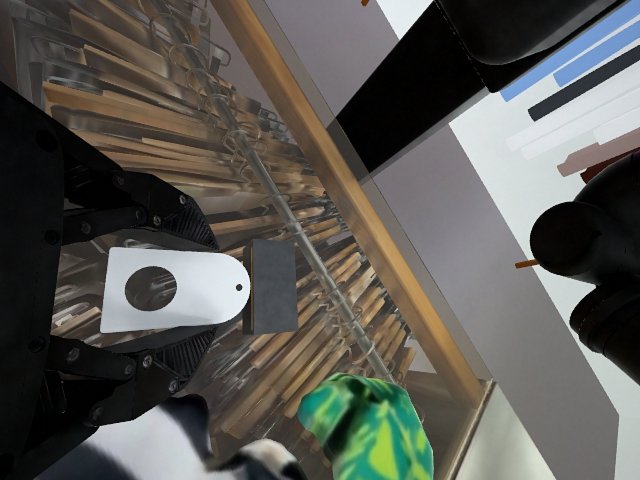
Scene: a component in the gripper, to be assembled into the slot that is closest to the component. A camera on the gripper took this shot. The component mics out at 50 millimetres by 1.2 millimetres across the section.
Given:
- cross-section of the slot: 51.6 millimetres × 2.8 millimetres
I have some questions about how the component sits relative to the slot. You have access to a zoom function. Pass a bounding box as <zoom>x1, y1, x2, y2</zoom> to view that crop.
<zoom>60, 190, 270, 400</zoom>
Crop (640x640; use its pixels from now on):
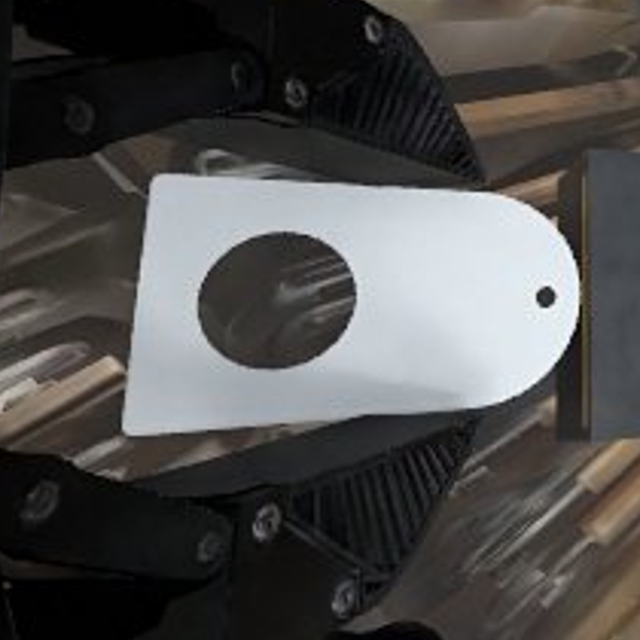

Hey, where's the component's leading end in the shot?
[579, 296]

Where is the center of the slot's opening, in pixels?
[584, 295]

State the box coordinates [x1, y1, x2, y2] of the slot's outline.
[582, 197, 586, 400]

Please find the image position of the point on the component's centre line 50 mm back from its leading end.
[358, 299]

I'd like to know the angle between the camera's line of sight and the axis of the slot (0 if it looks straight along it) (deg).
73°

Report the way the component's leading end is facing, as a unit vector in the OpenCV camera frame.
[0.82, 0.09, 0.56]

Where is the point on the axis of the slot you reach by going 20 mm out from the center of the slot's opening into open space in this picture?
[504, 295]

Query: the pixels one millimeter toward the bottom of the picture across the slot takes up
3.9

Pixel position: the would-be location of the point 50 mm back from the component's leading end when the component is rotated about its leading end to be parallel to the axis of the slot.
[357, 297]

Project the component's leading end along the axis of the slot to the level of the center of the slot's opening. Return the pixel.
[588, 296]

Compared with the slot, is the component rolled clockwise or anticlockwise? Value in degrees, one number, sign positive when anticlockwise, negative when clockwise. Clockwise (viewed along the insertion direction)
-7

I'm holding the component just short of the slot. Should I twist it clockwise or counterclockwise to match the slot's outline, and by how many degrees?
Counterclockwise, 7 degrees.

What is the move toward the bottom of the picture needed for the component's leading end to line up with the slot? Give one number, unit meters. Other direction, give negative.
-0.0003

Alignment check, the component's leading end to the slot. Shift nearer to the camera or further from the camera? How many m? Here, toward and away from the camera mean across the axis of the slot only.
Can't tell exactly from this view: somewhere between 0.0030 m nearer and 0.0080 m further. A closer look or another angle would help.

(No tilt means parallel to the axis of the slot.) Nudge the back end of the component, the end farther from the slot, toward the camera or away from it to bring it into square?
Away from it

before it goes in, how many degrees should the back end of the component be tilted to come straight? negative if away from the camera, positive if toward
-4°

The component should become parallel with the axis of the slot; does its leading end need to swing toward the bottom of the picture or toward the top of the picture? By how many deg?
0°

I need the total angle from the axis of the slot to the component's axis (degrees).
4°
